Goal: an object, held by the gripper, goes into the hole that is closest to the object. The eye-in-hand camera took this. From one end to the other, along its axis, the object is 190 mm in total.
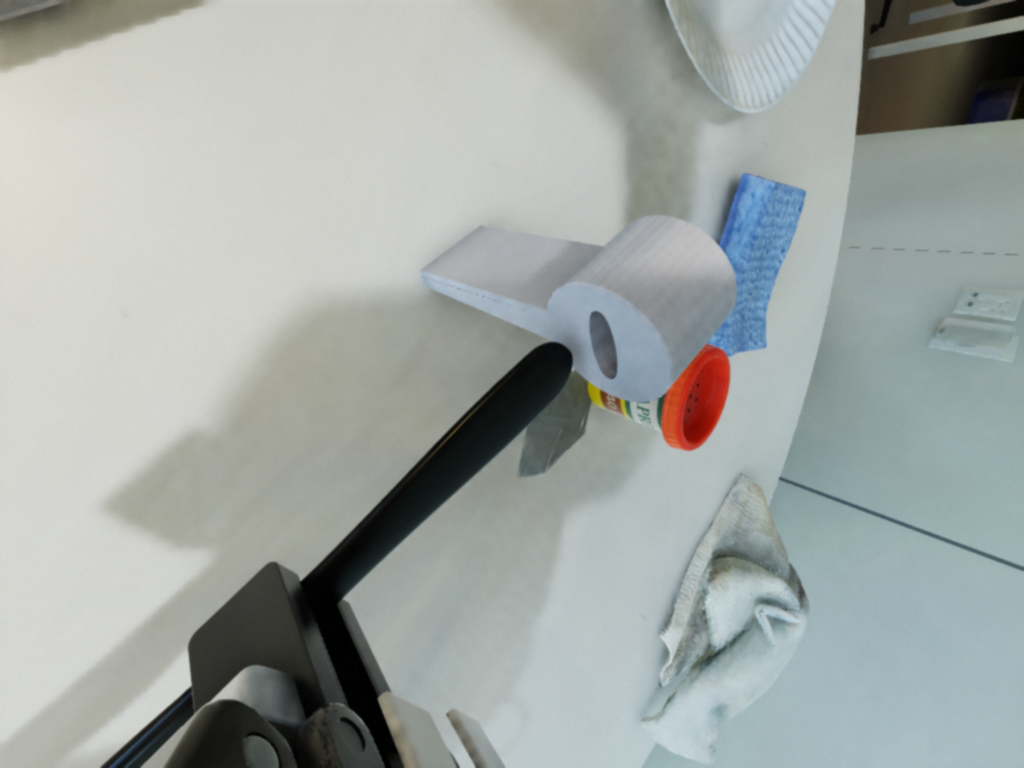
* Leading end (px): [569, 352]
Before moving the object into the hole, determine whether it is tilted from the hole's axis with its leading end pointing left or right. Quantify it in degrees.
1 degree right
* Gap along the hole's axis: 5.8 mm
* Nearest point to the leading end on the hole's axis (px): [589, 361]
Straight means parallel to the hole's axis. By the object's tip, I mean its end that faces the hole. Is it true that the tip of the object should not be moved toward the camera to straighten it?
Yes
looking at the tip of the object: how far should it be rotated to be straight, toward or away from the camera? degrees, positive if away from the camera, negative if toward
+9°
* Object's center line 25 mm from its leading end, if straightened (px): [504, 417]
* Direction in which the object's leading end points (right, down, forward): [0.71, -0.67, 0.24]
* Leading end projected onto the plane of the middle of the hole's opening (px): [582, 338]
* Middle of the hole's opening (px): [603, 347]
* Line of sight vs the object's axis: 68 degrees
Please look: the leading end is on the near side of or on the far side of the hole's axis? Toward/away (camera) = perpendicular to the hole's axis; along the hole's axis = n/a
Far side
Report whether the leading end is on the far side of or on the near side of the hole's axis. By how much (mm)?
3.9 mm to the far side
